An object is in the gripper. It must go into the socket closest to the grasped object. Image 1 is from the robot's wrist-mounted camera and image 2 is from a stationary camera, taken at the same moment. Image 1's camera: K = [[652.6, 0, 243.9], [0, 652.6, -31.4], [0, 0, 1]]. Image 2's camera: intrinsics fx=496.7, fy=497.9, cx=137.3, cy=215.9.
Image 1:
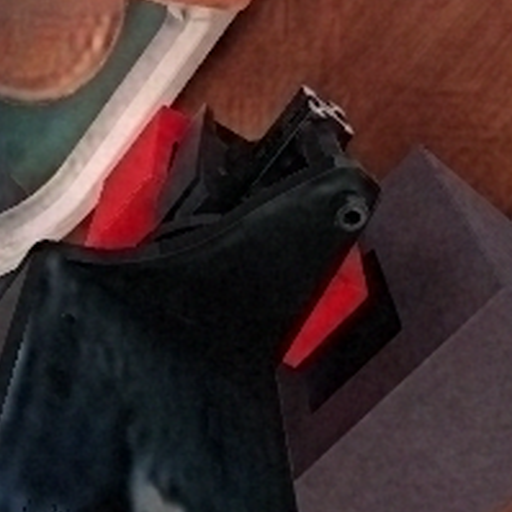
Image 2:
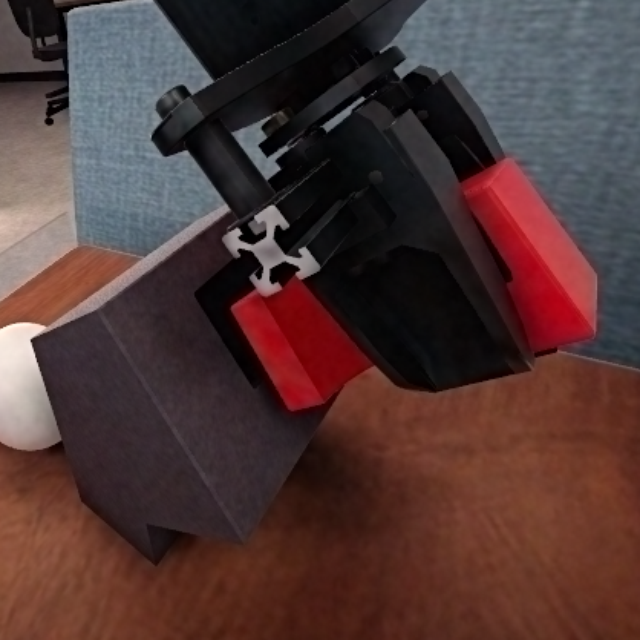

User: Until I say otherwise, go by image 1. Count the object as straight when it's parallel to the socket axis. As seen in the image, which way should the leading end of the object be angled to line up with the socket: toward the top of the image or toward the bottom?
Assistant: bottom
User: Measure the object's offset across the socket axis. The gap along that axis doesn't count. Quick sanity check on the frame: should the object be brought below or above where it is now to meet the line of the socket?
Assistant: Below
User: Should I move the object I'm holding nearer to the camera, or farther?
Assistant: I should move it nearer.
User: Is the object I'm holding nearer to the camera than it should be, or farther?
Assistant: It's farther than it should be.
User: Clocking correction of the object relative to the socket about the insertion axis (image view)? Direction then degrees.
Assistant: CCW 8 deg
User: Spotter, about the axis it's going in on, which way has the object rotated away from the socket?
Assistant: Clockwise
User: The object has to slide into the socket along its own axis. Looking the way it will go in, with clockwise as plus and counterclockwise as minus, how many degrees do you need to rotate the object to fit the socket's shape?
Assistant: -8°
